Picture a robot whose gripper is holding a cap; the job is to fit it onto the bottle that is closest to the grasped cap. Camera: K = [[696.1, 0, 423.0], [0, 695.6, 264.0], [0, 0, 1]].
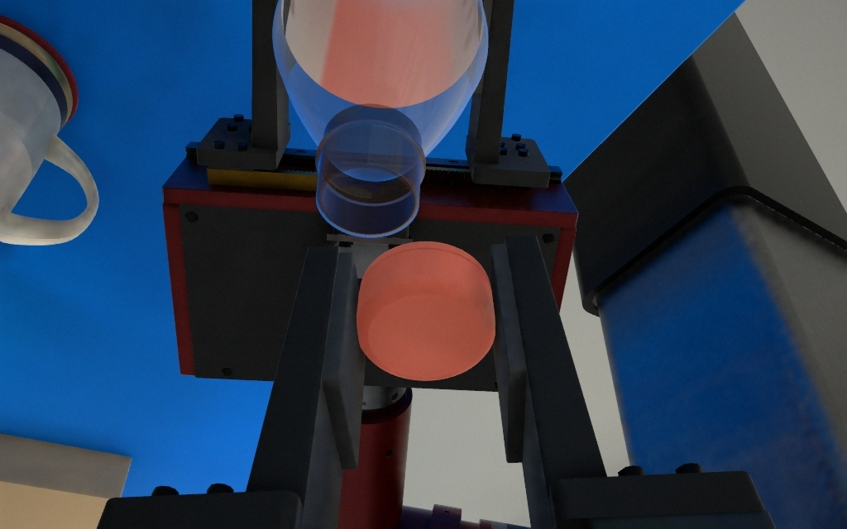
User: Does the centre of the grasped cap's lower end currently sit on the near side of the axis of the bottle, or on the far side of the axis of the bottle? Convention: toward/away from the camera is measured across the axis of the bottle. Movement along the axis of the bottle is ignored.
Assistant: Far side
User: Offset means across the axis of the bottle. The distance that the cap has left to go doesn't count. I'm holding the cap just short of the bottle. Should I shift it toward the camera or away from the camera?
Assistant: I should shift it toward the camera.
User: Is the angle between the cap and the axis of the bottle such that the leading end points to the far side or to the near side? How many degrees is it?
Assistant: 10° to the far side
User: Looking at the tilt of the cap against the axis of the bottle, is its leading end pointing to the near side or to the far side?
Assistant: Far side
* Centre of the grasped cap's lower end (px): (425, 291)
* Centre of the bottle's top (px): (367, 202)
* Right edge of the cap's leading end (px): (490, 294)
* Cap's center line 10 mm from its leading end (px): (425, 321)
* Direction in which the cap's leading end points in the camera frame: [0.00, -0.63, 0.78]
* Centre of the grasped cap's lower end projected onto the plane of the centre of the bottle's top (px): (425, 215)
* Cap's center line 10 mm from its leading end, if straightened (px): (425, 327)
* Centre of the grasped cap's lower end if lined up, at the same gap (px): (361, 279)
